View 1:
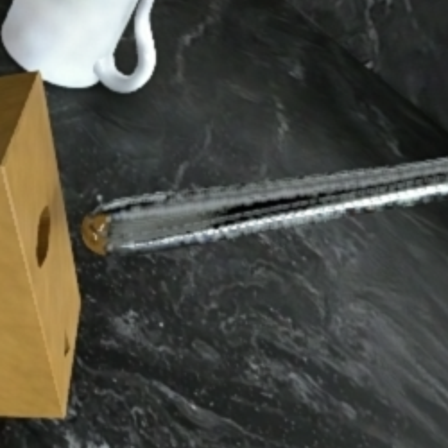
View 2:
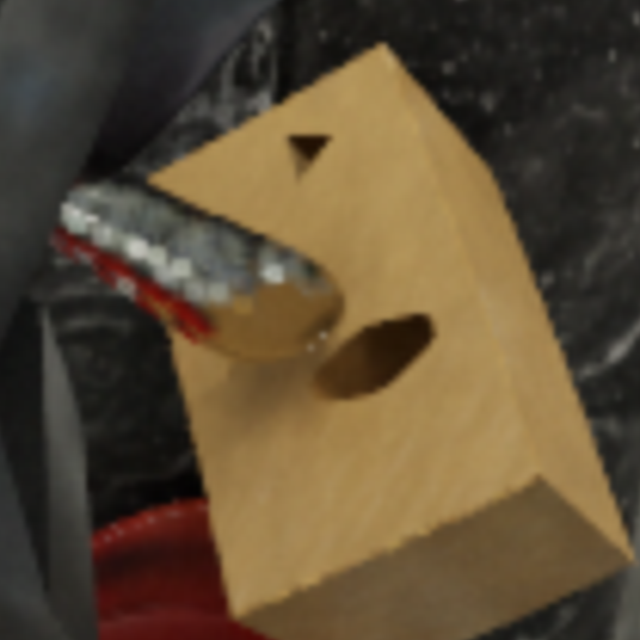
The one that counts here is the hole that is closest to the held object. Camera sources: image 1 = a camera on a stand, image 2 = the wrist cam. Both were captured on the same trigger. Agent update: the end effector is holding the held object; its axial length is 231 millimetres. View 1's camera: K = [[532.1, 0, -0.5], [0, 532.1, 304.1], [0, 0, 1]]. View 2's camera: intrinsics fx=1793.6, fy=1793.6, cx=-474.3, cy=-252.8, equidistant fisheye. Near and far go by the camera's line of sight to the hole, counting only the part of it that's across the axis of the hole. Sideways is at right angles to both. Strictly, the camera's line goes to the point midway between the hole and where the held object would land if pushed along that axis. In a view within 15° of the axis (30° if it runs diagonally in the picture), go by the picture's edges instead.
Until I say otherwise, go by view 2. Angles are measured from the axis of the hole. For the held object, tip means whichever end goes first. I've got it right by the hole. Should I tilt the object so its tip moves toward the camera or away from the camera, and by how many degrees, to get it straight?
Tip away from the camera, 2°

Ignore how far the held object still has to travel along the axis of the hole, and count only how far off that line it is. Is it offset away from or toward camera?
Away

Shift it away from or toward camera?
Toward

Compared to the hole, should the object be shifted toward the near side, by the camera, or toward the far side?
Toward the near side, 5.9 mm.

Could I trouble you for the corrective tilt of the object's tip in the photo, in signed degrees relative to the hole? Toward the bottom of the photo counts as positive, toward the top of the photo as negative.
+6°

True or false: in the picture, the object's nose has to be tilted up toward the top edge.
False

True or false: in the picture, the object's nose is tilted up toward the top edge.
True
